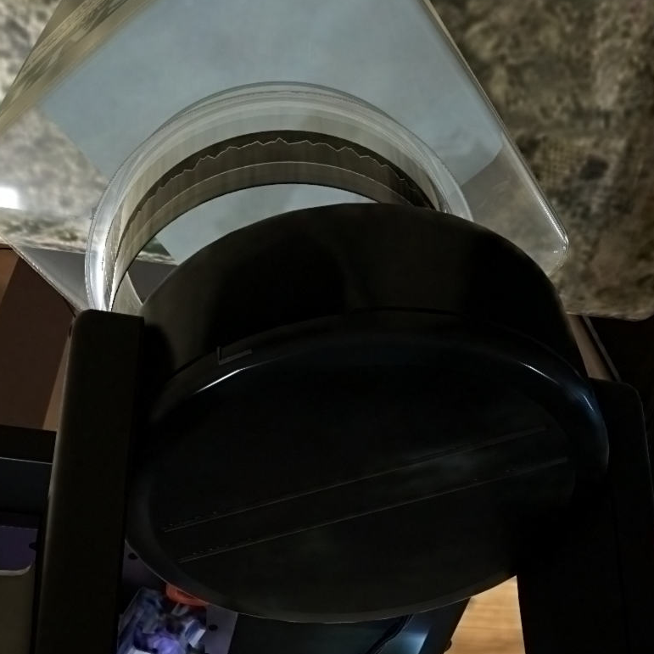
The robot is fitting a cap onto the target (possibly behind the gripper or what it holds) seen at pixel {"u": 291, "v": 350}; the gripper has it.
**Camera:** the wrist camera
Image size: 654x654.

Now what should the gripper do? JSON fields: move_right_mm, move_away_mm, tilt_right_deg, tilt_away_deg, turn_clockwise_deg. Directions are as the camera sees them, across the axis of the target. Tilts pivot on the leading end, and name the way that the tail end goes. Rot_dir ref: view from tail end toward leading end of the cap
{"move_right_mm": -6.7, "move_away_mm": -0.5, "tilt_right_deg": 1, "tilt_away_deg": -12, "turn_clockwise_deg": 0}
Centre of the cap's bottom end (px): (348, 378)
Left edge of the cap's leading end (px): (126, 402)
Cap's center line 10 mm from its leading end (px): (356, 441)
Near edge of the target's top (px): (267, 171)
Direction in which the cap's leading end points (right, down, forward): [-0.10, -0.75, 0.65]
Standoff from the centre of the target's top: 6.9 mm
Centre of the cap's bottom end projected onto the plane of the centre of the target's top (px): (344, 347)
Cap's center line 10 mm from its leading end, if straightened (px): (356, 428)
